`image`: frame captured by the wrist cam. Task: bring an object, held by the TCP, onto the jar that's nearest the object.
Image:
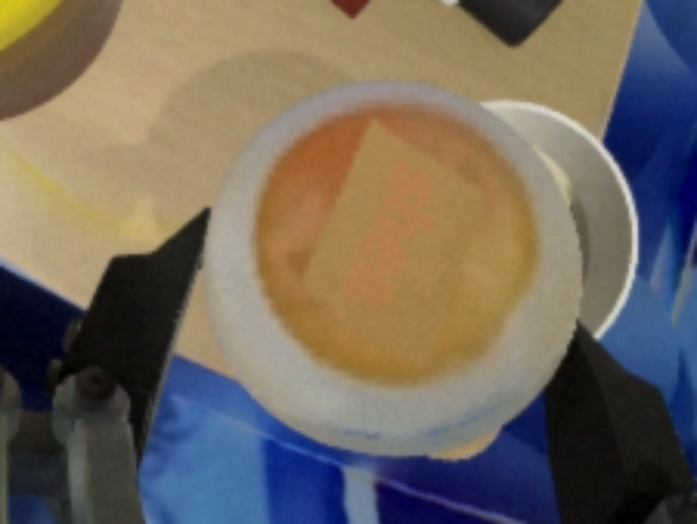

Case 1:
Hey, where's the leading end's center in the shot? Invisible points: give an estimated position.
(384, 274)

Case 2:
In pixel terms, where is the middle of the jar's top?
(514, 236)

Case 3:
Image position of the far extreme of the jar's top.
(634, 203)

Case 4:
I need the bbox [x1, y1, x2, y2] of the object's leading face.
[202, 107, 550, 453]

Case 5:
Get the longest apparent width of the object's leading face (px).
353

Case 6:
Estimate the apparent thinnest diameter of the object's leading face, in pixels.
338

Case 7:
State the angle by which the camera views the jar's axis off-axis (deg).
20

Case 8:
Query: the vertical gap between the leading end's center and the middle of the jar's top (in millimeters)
14.6

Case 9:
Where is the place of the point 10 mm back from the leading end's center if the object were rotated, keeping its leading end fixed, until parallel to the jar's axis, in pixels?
(395, 271)

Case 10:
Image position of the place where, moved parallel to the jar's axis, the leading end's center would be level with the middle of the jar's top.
(371, 276)

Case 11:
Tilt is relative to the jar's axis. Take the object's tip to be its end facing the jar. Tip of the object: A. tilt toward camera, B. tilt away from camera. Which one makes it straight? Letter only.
B

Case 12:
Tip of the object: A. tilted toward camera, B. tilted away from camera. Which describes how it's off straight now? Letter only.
A

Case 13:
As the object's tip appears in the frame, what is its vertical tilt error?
Tip tilted down

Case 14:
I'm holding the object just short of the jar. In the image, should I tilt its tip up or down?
Up

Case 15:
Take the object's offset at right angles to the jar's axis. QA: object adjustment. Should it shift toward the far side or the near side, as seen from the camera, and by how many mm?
Far side, 32.8 mm

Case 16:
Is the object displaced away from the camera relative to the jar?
No
